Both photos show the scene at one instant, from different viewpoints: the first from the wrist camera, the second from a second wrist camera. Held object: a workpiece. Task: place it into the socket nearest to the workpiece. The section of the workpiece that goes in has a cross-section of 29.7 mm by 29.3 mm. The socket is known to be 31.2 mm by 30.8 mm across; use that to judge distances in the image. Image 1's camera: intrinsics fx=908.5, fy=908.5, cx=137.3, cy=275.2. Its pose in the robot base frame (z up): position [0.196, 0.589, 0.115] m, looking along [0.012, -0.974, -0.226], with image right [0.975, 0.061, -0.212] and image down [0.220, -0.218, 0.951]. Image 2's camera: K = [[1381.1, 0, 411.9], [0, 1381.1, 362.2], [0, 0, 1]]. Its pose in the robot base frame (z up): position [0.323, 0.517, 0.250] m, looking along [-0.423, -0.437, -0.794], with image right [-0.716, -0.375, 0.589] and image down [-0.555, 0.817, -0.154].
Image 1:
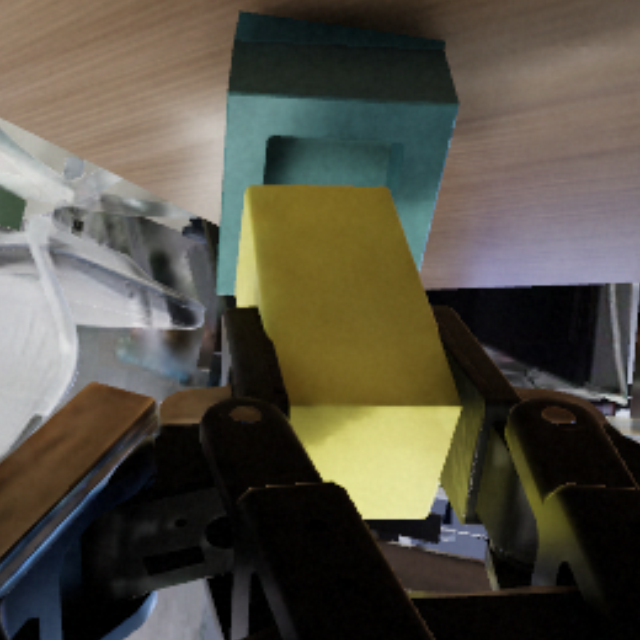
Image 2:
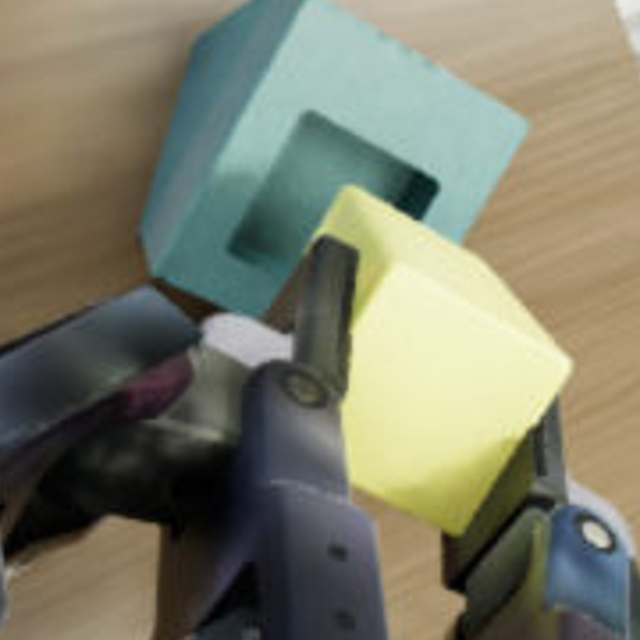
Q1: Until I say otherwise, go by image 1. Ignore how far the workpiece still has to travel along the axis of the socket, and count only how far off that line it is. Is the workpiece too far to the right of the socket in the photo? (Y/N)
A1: N
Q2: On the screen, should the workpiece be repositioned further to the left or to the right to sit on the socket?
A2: It should be repositioned further to the right.
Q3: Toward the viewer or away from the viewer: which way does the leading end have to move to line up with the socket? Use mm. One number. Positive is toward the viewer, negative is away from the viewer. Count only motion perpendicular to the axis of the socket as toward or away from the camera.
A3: -5.7
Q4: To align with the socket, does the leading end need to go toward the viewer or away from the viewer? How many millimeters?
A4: away, 5.7 mm
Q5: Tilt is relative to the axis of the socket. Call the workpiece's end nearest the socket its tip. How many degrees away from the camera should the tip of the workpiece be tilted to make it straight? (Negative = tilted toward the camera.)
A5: 2°
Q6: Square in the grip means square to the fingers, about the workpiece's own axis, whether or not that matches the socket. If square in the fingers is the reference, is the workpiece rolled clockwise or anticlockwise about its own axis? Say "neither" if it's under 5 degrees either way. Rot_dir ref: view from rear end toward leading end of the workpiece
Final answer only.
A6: neither
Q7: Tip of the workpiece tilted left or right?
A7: Left
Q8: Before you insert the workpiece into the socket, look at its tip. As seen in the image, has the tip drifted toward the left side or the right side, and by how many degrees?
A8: The left side, 7 degrees
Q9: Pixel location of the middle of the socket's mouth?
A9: (327, 196)
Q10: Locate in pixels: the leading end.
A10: (308, 241)
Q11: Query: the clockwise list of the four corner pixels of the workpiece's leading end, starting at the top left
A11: (245, 183), (390, 184), (365, 294), (234, 293)
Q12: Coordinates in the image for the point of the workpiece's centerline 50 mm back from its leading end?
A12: (349, 424)
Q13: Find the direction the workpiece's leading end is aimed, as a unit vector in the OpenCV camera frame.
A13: [0.00, -0.65, 0.76]
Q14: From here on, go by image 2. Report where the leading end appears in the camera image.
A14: (374, 295)
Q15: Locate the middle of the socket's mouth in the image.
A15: (334, 217)
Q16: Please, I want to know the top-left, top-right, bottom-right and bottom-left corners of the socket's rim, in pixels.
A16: (305, 106), (443, 183), (362, 321), (223, 252)
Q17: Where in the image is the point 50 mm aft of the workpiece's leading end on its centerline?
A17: (417, 384)
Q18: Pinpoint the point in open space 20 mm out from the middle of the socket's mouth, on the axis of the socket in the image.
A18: (357, 248)
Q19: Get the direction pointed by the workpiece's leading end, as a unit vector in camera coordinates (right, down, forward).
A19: [-0.15, -0.30, 0.94]
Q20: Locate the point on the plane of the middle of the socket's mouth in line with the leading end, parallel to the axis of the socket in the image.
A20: (345, 252)
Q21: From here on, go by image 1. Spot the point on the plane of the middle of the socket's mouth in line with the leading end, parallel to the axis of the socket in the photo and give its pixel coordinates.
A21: (307, 176)
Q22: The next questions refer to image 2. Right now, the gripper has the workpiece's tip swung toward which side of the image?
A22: Right
